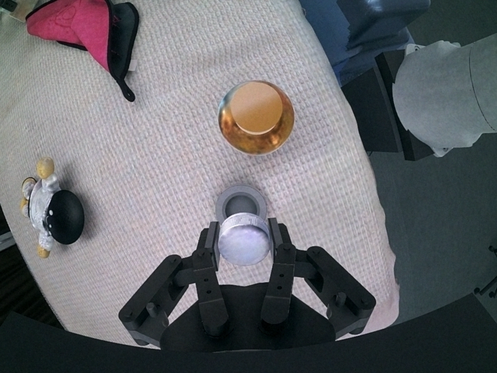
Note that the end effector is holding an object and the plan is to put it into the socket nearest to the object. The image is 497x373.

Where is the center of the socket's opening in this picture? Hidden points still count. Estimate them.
[241, 210]
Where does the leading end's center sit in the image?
[244, 234]
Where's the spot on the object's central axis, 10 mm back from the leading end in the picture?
[244, 241]
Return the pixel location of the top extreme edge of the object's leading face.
[244, 212]
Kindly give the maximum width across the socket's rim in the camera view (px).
32
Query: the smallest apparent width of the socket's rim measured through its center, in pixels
30
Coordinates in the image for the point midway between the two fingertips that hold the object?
[244, 233]
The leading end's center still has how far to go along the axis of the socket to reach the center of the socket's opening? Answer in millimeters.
Unclear from nearly end-on: probably 97 to 130 mm. A side view would settle it.
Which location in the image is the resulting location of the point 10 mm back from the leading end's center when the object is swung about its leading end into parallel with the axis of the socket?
[244, 238]
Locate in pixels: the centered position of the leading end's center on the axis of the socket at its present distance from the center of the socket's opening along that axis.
[236, 248]
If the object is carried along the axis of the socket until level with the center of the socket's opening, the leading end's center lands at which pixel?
[245, 201]
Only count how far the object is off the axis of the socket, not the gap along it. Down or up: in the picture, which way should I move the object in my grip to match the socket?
down
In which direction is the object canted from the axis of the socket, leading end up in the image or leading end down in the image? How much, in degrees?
13° up
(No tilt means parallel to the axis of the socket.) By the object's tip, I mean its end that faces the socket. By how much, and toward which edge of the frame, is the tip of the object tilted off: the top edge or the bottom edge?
13° toward the top edge
